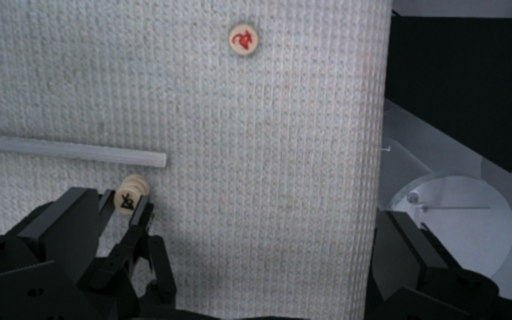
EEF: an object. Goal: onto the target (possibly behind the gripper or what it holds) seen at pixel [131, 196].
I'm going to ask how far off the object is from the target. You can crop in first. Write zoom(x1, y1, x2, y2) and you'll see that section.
zoom(80, 150, 180, 250)
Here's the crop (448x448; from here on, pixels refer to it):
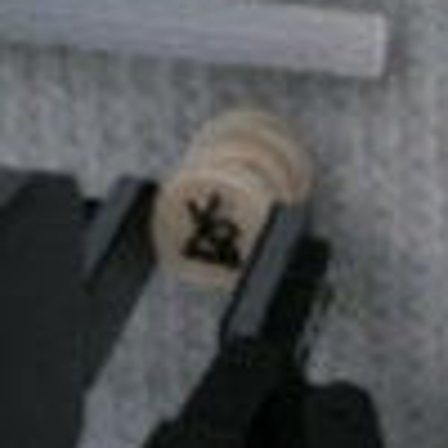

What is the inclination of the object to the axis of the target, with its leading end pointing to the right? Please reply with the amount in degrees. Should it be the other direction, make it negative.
5

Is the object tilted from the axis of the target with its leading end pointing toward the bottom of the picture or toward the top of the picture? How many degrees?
1 degree down
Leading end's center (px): (227, 213)
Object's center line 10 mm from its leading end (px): (211, 230)
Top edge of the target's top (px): (225, 151)
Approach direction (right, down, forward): [-0.02, -0.29, 0.96]
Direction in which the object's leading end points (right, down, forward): [0.06, -0.27, 0.96]
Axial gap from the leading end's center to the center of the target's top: 2.3 mm
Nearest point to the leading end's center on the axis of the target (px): (227, 211)
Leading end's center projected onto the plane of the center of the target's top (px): (229, 208)
